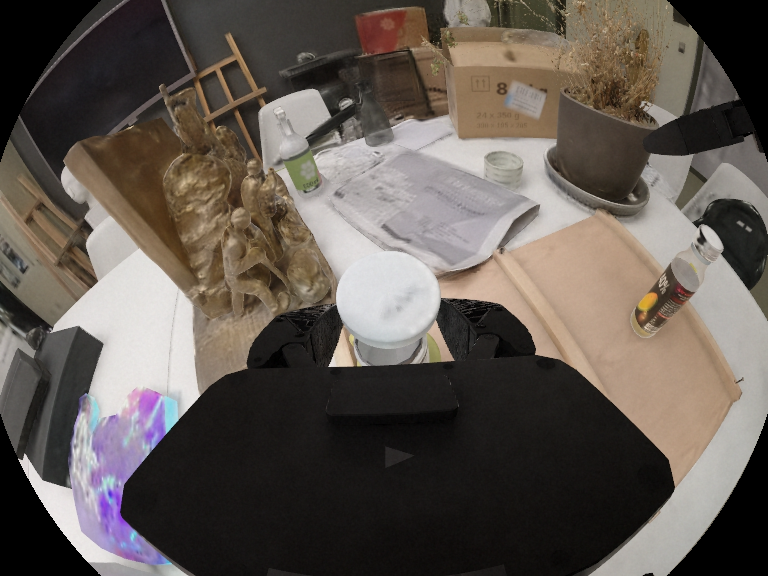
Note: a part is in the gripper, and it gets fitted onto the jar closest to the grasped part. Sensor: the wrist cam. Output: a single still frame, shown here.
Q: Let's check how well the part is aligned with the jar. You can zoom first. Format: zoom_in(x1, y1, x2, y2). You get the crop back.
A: zoom_in(330, 240, 520, 430)
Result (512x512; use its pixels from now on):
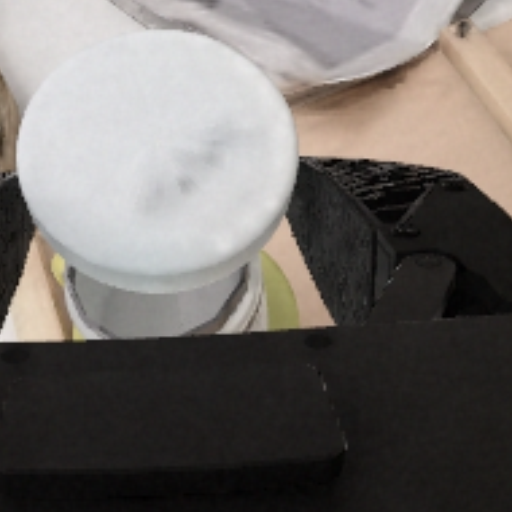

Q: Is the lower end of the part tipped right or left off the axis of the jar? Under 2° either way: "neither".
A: left

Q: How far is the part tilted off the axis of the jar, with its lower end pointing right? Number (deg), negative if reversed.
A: -7

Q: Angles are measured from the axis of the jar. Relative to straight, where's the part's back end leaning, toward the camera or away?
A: It's leaning toward the camera.

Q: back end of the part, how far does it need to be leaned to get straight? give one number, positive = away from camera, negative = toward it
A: +7°

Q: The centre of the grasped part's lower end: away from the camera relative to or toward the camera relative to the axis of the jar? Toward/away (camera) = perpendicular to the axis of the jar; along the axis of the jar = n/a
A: toward
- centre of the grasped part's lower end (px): [158, 163]
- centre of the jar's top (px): [154, 256]
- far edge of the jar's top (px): [128, 182]
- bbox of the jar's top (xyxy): [63, 177, 248, 345]
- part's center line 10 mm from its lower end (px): [157, 140]
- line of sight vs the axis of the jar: 28°
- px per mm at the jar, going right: 3.6
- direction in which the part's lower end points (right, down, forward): [0.04, 0.51, 0.86]
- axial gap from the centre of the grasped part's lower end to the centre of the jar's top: 50 mm
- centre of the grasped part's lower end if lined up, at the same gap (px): [114, 159]
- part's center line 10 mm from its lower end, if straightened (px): [149, 137]
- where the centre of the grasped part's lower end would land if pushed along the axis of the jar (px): [189, 261]
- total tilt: 10°
